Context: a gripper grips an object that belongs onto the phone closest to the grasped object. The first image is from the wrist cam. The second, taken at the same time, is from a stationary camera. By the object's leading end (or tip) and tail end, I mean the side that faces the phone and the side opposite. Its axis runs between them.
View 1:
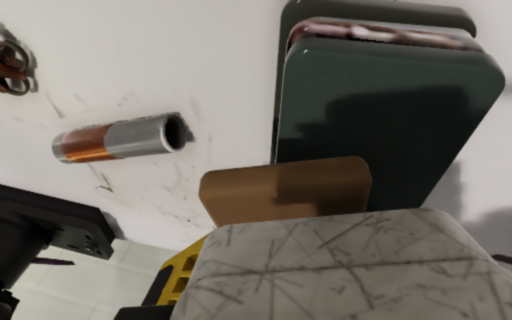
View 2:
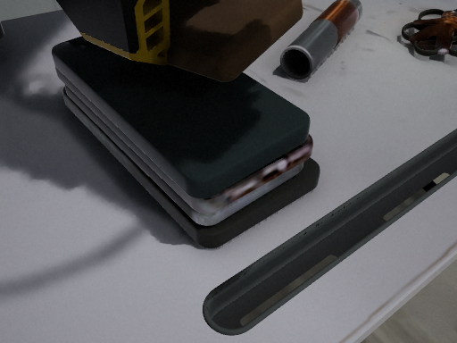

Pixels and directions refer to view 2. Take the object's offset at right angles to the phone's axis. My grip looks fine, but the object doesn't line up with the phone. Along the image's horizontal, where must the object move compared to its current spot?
To the left of it.
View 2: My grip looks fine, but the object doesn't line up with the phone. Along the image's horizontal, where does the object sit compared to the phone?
To the right of it.
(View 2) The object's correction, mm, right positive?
-19.2 mm
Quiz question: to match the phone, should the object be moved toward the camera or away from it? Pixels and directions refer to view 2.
Toward it
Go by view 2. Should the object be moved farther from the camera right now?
No
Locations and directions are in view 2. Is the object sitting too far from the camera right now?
Yes
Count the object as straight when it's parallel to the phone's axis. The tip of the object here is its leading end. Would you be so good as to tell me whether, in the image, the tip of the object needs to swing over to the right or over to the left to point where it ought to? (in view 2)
It needs to swing 14.2° over to the left.
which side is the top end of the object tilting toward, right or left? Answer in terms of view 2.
left
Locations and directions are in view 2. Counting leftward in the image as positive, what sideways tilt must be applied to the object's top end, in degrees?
-14.2°
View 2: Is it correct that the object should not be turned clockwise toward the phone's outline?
No
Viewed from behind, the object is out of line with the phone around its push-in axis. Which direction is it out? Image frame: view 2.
Counterclockwise
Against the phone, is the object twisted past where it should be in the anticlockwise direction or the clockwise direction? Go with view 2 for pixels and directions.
anticlockwise
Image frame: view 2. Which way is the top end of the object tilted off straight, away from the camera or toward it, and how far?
Toward the camera, 3.3 degrees
